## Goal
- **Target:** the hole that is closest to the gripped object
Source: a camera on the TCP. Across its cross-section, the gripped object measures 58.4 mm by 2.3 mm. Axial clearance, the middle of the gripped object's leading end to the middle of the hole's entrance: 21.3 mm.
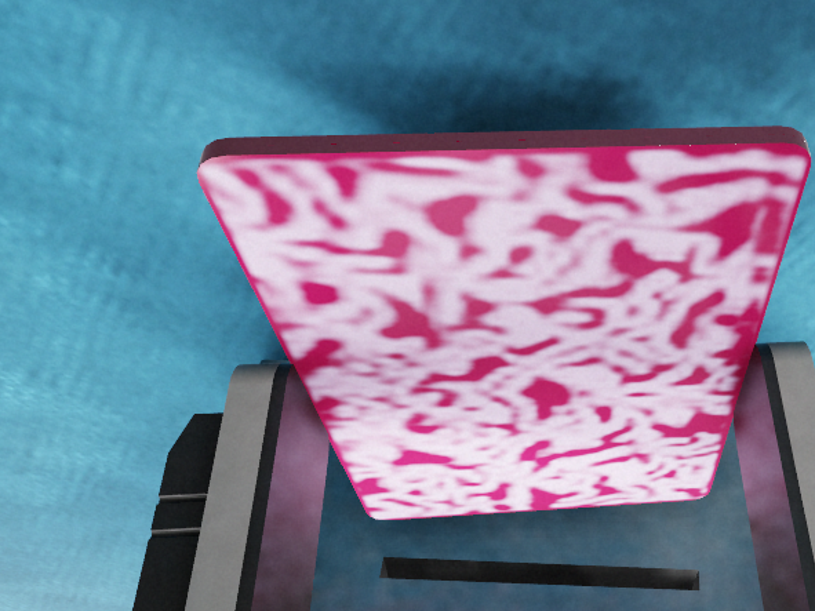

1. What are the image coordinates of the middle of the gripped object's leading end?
(542, 503)

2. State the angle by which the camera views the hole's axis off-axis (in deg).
26°

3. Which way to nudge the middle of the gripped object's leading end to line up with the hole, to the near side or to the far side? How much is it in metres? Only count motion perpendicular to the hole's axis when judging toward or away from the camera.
near side, 0.0029 m

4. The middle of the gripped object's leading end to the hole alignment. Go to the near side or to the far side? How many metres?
near side, 0.0029 m

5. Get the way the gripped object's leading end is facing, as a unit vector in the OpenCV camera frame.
[-0.06, 0.57, 0.82]

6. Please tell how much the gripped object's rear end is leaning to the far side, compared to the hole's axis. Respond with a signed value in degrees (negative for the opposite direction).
-8

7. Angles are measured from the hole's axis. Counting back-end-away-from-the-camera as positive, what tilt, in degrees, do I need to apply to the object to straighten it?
8 degrees

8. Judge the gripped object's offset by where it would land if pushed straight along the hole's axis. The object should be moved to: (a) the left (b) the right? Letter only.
b

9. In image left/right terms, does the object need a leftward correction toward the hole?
No

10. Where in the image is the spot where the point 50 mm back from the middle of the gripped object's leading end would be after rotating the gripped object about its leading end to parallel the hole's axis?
(552, 314)

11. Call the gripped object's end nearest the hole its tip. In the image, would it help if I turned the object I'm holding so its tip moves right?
No

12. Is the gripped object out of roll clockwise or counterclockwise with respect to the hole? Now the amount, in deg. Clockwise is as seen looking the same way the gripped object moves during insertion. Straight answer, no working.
counterclockwise, 5°

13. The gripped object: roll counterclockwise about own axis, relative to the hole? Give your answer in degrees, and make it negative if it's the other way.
5

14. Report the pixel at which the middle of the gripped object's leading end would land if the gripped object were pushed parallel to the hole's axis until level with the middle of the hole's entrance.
(539, 559)

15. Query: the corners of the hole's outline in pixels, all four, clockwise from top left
(383, 556), (698, 569), (699, 590), (379, 578)

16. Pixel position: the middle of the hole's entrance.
(542, 573)
